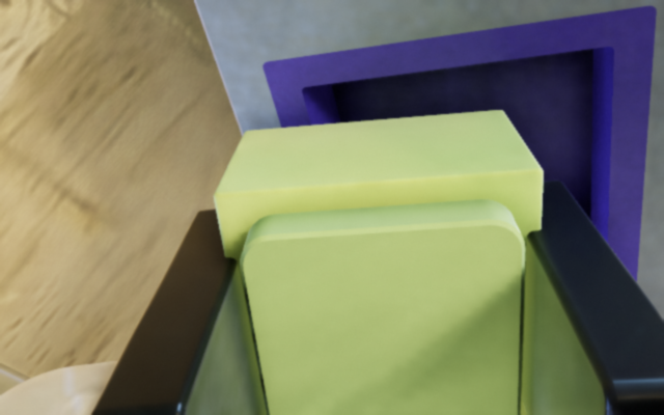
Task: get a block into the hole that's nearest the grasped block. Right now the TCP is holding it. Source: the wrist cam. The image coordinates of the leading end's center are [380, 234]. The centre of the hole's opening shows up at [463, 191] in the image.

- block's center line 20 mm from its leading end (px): [385, 324]
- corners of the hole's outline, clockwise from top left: [300, 87], [614, 45], [606, 281], [358, 293]
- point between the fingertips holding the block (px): [382, 260]
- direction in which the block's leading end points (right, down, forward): [0.04, -0.43, 0.90]
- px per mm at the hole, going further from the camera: 6.0
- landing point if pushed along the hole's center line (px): [384, 207]
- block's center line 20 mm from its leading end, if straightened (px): [362, 354]
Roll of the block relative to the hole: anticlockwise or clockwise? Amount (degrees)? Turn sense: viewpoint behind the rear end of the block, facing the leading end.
clockwise, 6°
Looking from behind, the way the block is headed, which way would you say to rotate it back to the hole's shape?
Counterclockwise.
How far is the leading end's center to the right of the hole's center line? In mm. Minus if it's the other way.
-10.5
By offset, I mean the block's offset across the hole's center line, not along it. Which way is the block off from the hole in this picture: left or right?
left
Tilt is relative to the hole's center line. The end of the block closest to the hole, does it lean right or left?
It leans left.
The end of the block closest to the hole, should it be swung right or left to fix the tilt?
It should be swung right.
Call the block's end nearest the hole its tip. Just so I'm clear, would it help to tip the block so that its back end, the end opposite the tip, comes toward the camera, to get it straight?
No
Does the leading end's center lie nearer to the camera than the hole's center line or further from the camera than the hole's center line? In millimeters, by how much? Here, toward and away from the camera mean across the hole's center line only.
further, 3.7 mm
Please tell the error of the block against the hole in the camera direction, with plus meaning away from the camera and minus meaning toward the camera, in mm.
+3.7 mm
